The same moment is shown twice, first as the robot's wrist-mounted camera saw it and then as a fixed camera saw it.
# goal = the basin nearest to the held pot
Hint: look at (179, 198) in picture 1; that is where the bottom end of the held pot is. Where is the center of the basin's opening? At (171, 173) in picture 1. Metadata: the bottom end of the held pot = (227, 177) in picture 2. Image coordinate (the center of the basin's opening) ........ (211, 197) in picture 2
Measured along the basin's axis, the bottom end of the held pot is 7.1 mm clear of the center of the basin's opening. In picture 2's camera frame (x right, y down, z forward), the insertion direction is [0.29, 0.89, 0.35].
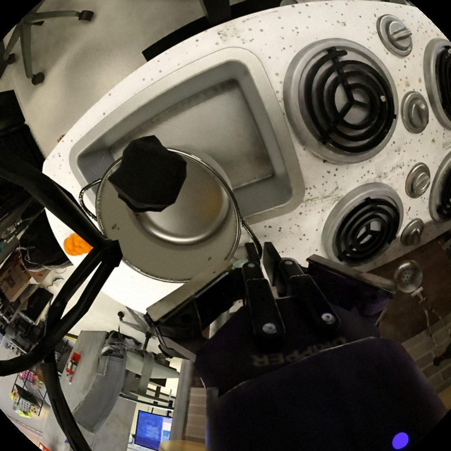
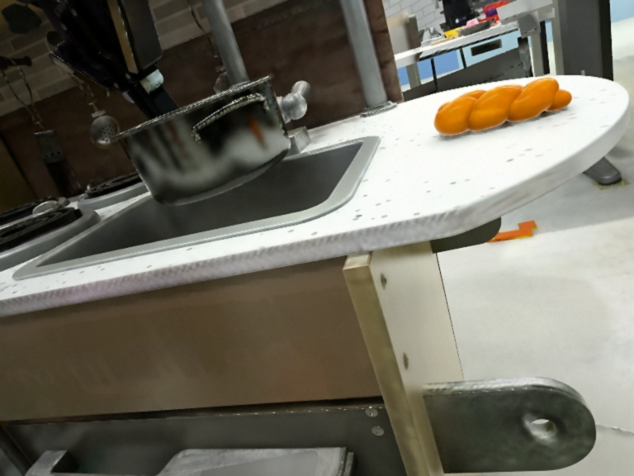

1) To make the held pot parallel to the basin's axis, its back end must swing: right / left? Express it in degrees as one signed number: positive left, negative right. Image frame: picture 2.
-3
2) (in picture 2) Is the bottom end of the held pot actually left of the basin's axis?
No
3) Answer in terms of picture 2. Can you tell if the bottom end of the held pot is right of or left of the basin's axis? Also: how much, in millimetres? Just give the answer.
Right, 17.6 mm
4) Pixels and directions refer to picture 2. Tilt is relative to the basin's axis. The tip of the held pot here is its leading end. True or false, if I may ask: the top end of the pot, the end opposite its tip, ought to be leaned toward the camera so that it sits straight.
False
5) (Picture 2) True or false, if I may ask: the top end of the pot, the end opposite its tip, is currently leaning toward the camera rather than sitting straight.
True
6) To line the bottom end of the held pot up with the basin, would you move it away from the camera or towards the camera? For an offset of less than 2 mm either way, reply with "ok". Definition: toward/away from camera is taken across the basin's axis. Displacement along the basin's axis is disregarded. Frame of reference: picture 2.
Towards
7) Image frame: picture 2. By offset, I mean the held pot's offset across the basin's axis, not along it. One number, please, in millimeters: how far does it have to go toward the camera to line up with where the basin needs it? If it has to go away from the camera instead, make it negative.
+21.5 mm
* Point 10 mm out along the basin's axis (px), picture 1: (168, 176)
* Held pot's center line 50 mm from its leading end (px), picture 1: (164, 221)
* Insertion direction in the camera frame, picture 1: [0.05, -0.56, 0.83]
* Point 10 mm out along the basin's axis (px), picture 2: (206, 185)
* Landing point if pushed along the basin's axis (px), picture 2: (230, 185)
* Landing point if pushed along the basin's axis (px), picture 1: (180, 195)
